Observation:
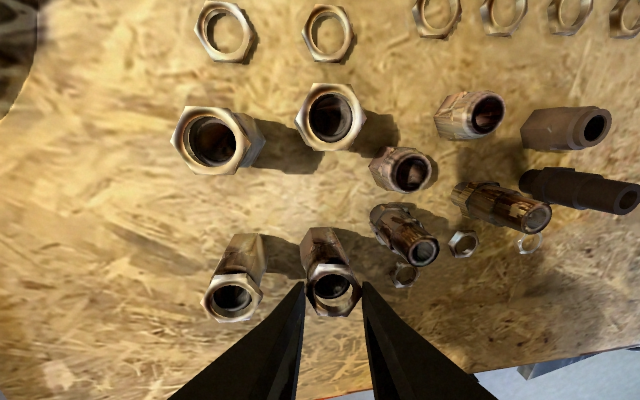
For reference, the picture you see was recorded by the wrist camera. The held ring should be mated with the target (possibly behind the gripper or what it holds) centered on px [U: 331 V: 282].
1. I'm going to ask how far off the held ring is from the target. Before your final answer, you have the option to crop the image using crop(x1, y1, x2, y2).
crop(270, 220, 370, 320)
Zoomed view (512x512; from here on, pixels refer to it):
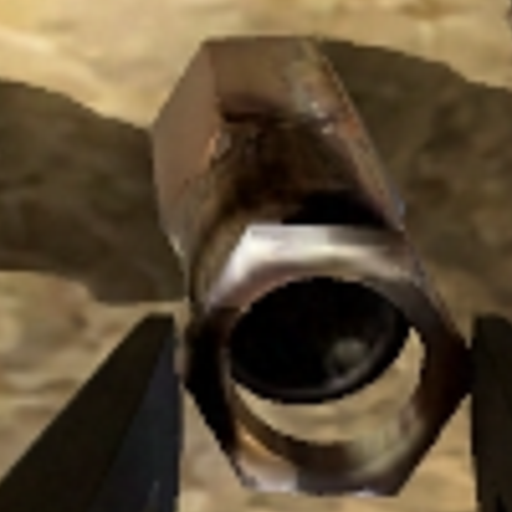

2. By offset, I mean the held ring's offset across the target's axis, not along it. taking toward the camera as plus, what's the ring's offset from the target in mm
+2 mm

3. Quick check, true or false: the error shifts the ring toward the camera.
True
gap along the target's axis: 6 mm

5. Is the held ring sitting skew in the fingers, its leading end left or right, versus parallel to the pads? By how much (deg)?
Can't tell exactly from this view: somewhere between 5° left and 24° right. A closer look or another angle would help.
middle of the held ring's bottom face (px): [323, 350]
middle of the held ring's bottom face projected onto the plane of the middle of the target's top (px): [311, 309]
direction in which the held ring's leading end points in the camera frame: [0.06, -0.12, 0.99]
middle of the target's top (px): [315, 321]

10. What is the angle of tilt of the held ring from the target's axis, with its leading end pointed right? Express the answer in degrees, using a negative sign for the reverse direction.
8
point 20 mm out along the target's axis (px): [359, 474]

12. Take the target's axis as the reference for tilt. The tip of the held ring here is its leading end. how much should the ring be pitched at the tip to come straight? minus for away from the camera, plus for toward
+13°

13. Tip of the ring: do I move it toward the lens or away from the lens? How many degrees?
Toward the lens, 13°
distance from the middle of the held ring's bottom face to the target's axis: 2 mm
